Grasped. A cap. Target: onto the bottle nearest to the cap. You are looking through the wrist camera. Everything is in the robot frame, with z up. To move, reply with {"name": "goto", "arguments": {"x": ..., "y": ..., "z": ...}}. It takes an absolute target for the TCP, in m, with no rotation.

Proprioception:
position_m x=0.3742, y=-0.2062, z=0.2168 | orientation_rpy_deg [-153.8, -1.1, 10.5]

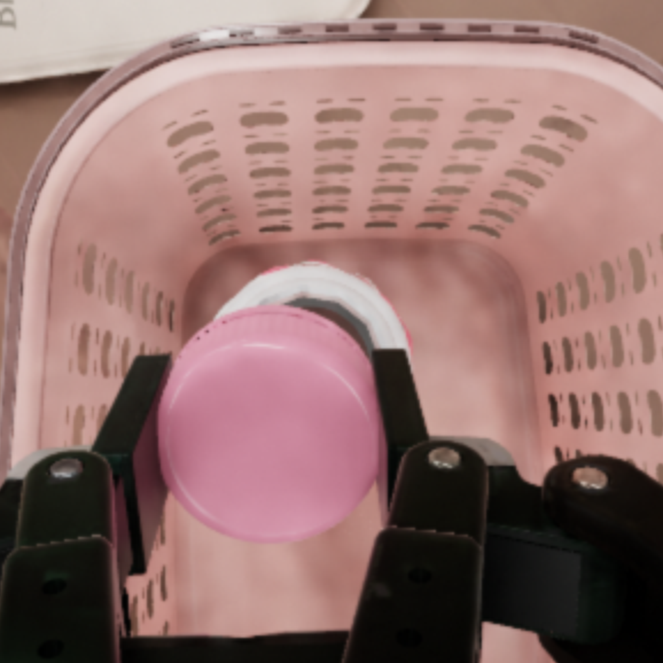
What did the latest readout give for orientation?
[-153.8, -1.1, 10.5]
